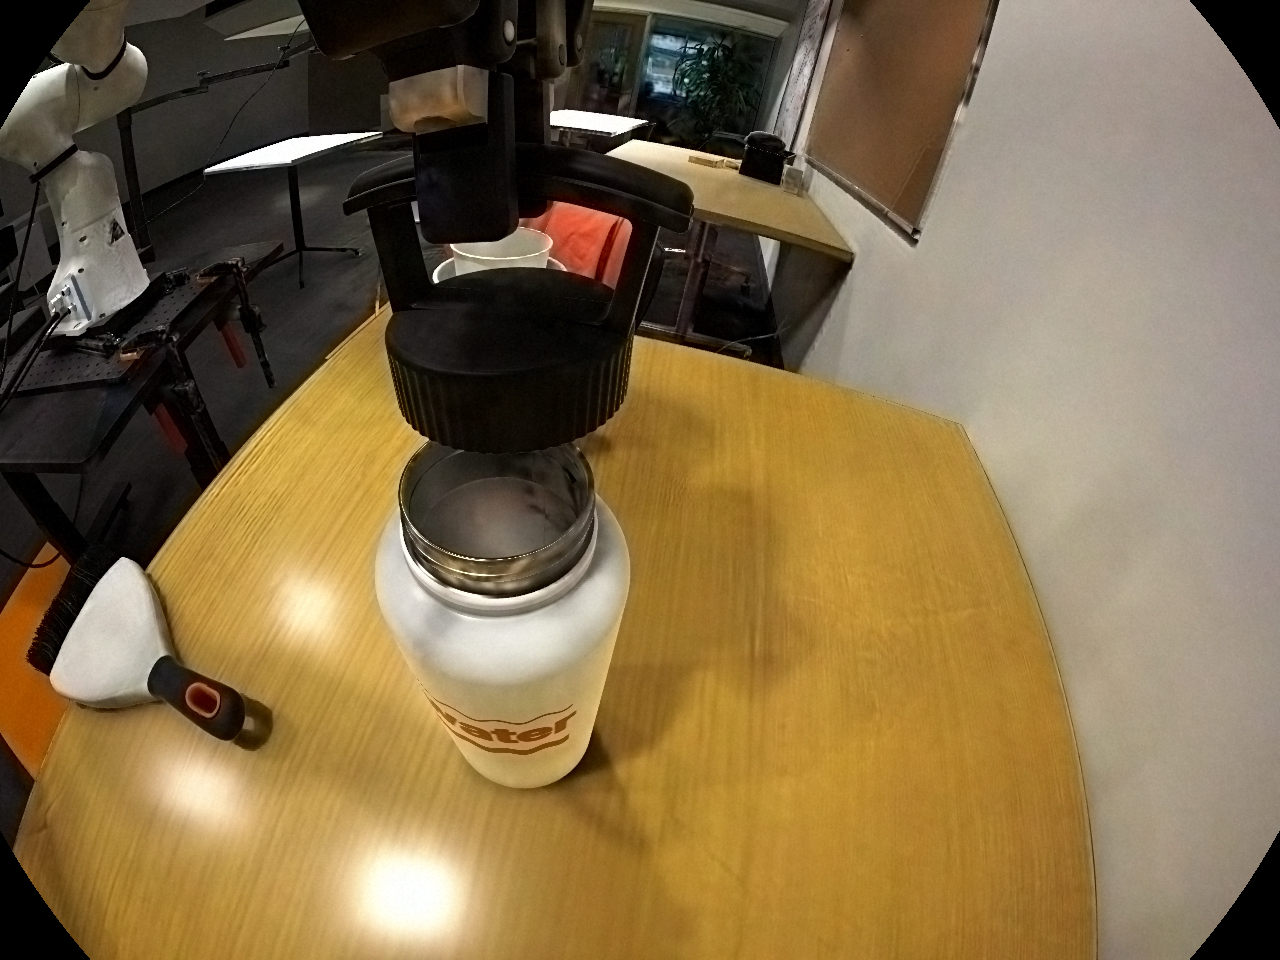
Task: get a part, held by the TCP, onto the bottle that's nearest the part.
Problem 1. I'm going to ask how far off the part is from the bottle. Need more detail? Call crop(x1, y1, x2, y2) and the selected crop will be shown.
crop(270, 200, 840, 770)
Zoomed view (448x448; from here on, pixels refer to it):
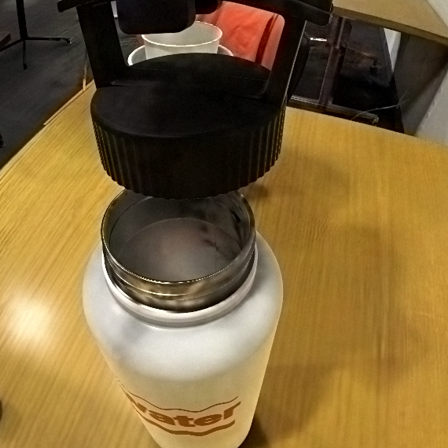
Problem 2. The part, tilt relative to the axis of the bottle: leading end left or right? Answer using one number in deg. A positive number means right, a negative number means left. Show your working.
Leading end at (190, 141)
30 mm back along its center line: (187, 67)
If it were straight, that would be at (191, 67)
The difference has a component of 4.1 px left
At about 2.99 px/mm, that's 4.1 / 2.99 = 1.4 mm
Its back end leans asin(1.4 / 30) = 3° that way, so its leading end points right
Final answer: 3
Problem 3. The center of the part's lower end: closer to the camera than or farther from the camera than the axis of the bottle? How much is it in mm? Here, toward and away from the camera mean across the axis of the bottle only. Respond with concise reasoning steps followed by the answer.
Leading end at (190, 141), bottle at (177, 219)
Gap along the axis ≈ 20.7 mm
Pushed straight on, it lands at (190, 183)
Its miss has a component of 35.3 px farther from the camera
Scale that way ≈ 1.75 px/mm
Offset = 35.3 / 1.75 = 20.2 mm
Final answer: farther, 20.2 mm
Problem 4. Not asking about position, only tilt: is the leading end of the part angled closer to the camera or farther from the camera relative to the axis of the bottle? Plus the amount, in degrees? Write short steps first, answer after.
Leading end at (190, 141)
30 mm back along its center line: (187, 67)
If it were straight, that would be at (191, 67)
The difference has a component of 0.8 px farther from the camera
At about 1.18 px/mm, that's 0.8 / 1.18 = 0.7 mm
Its back end leans asin(0.7 / 30) = 1° that way, so its leading end points closer to the camera
Final answer: closer, 1 deg
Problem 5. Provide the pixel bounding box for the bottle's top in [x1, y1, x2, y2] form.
[100, 170, 255, 285]
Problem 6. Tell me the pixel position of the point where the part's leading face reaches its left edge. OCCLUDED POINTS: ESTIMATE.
(101, 149)
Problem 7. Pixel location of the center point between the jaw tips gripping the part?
(173, 19)
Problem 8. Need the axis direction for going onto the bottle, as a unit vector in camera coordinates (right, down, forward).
[-0.15, 0.70, 0.70]
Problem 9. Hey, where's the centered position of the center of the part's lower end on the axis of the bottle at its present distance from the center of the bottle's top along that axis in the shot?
(174, 176)
